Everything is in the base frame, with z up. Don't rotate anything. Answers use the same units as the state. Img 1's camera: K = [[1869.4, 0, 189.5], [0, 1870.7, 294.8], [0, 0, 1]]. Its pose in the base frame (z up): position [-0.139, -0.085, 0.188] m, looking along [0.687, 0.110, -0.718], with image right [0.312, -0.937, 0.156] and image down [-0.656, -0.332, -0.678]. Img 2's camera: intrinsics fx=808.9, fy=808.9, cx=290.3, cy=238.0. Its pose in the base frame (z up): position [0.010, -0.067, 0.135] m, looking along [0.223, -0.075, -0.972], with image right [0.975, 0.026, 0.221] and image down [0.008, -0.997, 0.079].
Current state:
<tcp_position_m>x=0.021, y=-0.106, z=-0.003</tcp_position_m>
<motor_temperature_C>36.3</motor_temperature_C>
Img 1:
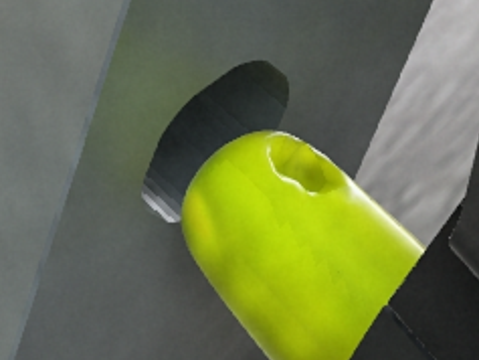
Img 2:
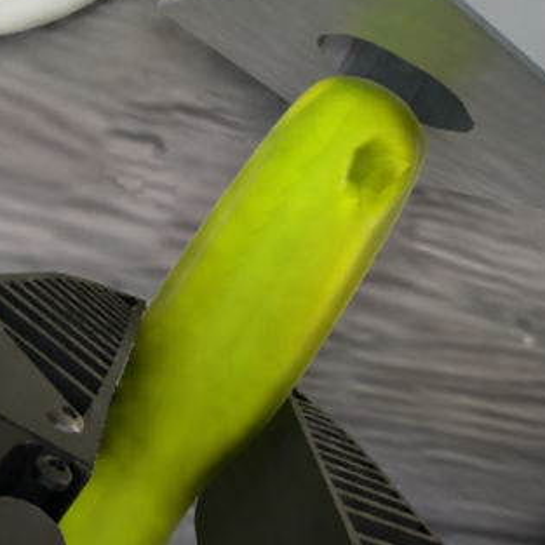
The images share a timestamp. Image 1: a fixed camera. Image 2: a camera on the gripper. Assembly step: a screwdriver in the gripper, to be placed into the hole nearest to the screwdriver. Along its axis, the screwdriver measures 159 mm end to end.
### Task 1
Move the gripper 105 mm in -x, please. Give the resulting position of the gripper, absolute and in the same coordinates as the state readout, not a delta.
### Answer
x=-0.084, y=-0.106, z=-0.003
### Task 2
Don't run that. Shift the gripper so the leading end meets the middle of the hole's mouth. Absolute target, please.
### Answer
x=0.021, y=-0.105, z=0.001
